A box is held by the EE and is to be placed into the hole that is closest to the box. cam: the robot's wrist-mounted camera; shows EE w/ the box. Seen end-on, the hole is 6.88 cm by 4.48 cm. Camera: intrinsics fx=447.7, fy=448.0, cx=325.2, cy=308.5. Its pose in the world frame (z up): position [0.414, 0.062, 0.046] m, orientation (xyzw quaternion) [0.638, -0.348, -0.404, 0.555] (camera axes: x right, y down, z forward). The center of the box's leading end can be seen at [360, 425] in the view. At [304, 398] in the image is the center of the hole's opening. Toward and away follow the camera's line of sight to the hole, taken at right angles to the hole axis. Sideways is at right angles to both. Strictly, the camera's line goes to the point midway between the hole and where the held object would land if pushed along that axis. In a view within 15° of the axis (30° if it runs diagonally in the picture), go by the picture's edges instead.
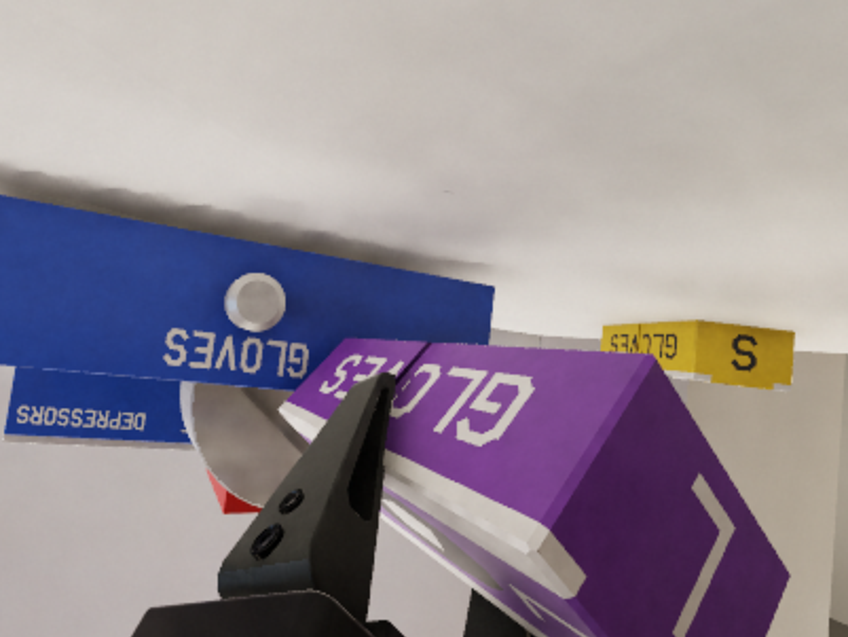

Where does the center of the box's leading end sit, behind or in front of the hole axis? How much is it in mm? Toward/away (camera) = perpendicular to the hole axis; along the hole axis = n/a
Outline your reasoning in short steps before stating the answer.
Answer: Leading end at [360, 425], hole at [304, 398]
Gap along the axis ≈ 62.1 mm
Pushed straight in, it lands at [306, 399]
Its miss has a component of 1.8 px away from the viewer
Scale that way ≈ 1.58 px/mm
Offset = 1.8 / 1.58 = 1.1 mm
So: behind, 1.1 mm
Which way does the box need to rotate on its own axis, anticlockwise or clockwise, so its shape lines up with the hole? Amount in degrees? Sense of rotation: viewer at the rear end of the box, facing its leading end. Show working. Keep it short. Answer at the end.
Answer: Across its leading end, its midline runs from [327, 463] to [391, 389]
Matched to the hole, that would run from [327, 463] to [391, 389]
So it's rolled about 0°
So: 0°
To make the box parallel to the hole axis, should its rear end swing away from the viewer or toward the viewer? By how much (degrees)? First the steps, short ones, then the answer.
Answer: If it were straight, the box would be seen about 33° from end-on
It's seen about 30° from end-on
Its rear end leans 33 - 30 = 3° toward the viewer, so its leading end points away from the viewer
So: away, 3°
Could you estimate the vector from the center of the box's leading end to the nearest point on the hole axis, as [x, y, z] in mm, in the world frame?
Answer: [0.0, 1.0, -0.5]
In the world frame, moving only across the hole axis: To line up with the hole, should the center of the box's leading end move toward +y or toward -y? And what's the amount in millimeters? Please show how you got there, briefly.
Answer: Move toward the bottom of the picture ≈ -0.1 mm, along [0.00, 0.33, 0.94]
Move away from the viewer ≈ -1.1 mm, along [0.00, -0.94, 0.33]
y: -0.1 × 0.33 + -1.1 × -0.94 = 1.0 mm
So: +y, 1.0 mm
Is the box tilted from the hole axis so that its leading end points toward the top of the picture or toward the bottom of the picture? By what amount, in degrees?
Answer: down, 1°
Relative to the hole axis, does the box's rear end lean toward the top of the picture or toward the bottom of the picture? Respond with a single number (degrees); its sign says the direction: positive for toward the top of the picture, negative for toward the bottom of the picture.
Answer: +1
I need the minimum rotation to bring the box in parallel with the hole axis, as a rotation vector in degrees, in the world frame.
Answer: [0, -2, -2]
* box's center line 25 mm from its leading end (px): [390, 438]
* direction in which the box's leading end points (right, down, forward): [-0.40, 0.04, 0.92]
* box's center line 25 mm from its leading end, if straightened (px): [392, 440]
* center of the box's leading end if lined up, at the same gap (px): [358, 424]
